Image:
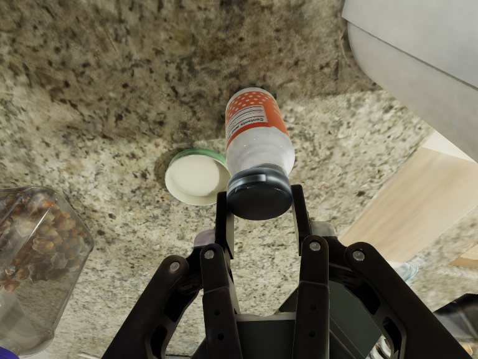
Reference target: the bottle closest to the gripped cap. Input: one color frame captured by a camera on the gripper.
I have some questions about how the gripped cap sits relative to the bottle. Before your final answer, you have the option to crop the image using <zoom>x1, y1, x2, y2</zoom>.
<zoom>200, 120, 330, 250</zoom>
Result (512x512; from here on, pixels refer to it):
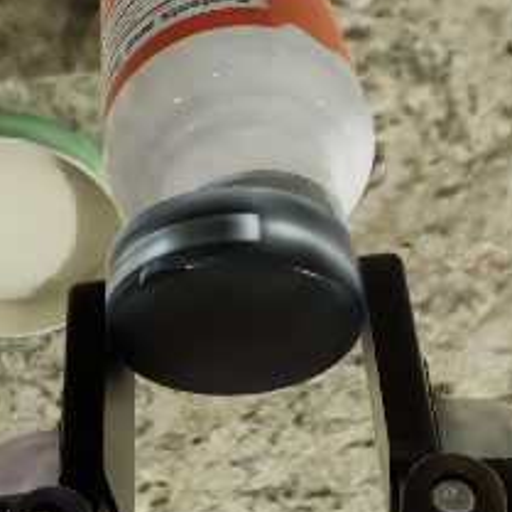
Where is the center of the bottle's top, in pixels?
(254, 245)
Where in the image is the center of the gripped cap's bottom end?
(229, 263)
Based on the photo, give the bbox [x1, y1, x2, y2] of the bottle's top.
[160, 169, 348, 312]
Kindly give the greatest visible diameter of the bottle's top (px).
189 px
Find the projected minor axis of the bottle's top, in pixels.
140 px
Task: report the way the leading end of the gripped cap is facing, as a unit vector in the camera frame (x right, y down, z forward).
[0.00, -0.80, 0.60]
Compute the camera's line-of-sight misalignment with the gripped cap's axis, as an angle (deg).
55°
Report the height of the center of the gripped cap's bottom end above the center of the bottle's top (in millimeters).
5.8 mm
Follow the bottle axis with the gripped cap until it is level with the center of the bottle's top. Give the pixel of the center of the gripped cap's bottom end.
(226, 239)
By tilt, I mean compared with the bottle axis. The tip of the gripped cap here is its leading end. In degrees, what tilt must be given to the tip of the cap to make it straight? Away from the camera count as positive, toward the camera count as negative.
+12°
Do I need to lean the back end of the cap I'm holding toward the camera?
Yes.
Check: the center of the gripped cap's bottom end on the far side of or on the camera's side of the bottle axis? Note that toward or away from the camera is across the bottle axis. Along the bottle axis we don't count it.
Camera's side
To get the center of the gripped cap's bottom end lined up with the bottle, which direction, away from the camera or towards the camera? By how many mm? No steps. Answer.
Away, 2.2 mm
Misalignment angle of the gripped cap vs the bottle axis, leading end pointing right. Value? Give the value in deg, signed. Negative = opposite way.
+4
